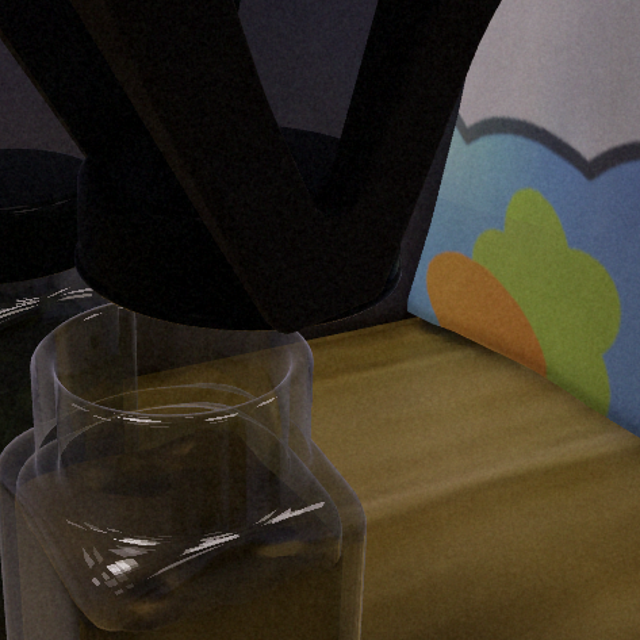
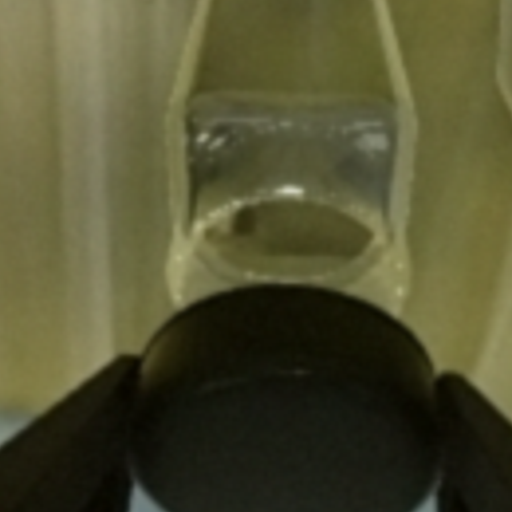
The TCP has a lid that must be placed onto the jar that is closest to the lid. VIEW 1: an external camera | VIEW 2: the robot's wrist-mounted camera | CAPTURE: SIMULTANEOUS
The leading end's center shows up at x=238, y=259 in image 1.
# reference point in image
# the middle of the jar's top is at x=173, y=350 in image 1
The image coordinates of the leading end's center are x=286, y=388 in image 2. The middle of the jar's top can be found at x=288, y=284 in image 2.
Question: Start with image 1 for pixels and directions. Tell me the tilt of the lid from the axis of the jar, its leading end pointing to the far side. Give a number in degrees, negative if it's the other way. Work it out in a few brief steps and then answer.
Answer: If it were straight, the lid would be seen about 68° from end-on
It's seen about 67° from end-on
Its back end leans 68 - 67 = 1° to the near side, so its leading end points to the far side
So: 1
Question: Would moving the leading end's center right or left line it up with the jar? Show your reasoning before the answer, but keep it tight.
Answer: Leading end at x=238, y=259, jar at x=173, y=350
Gap along the axis ≈ 11.2 mm
Pushed straight on, it lands at x=237, y=334
Its miss has a component of 64.6 px right
Scale that way ≈ 7.37 px/mm
Offset = 64.6 / 7.37 = 8.8 mm
So: left
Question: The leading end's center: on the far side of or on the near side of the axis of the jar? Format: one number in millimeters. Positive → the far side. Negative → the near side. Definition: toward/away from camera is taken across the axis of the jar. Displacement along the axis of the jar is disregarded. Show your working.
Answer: Image 1: leading end at x=238, y=259, jar at x=173, y=350
Image 2: leading end at x=286, y=388, jar at x=288, y=284
Let g be the gap along the axis, d the offset away from image 1's camera, and s the offset to the right in image 1
s ≈ 8.8 mm
In image 1 it looks 11.9 mm out along the axis: 0.89 g + 0.45 d - 0.02 s = 11.9
In image 2 it looks -0.2 mm across the axis (right is positive): 0.88 d - 0.47 s = -0.2
Solving: g = 11.3 mm, d = 4.5 mm
So: 4.5
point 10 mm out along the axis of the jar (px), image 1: x=172, y=281
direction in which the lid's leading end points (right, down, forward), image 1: [-0.04, 0.94, 0.34]
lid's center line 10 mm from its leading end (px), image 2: x=284, y=449
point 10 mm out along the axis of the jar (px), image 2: x=287, y=334
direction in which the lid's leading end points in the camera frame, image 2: [0.04, -0.54, 0.84]
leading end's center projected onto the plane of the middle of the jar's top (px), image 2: x=286, y=330
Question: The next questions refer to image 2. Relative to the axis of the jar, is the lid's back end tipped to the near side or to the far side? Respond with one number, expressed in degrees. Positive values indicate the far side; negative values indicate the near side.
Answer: 1
